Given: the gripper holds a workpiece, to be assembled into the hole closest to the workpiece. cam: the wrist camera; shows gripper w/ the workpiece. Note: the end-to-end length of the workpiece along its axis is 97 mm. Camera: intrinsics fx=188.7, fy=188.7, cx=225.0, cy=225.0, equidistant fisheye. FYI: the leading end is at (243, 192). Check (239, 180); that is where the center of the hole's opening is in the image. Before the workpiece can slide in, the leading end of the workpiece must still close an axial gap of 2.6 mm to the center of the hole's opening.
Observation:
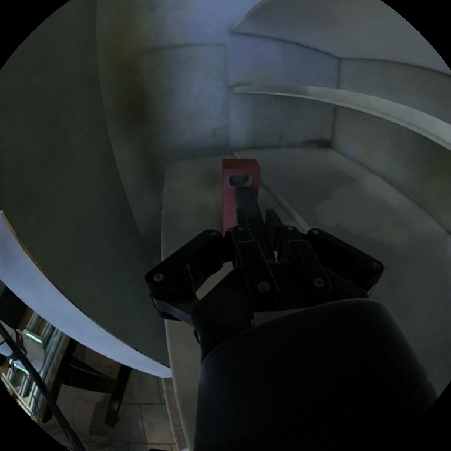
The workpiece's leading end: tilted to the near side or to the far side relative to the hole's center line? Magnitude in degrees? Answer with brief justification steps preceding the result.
If it were straight, the workpiece would be seen about 31° from end-on
It's seen about 41° from end-on
Its back end leans 41 - 31 = 10° to the far side, so its leading end points to the near side
=> 10 degrees to the near side
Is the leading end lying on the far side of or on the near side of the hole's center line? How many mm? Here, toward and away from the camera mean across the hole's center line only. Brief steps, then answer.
Leading end at (243, 192), hole at (239, 180)
Gap along the axis ≈ 2.6 mm
Pushed straight in, it lands at (242, 191)
Its miss has a component of 10.8 px to the far side
Scale that way ≈ 0.77 px/mm
Offset = 10.8 / 0.77 = 14.0 mm
=> 14.0 mm to the far side
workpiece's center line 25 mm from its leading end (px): (247, 207)
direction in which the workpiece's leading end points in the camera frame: [-0.11, -0.75, 0.65]
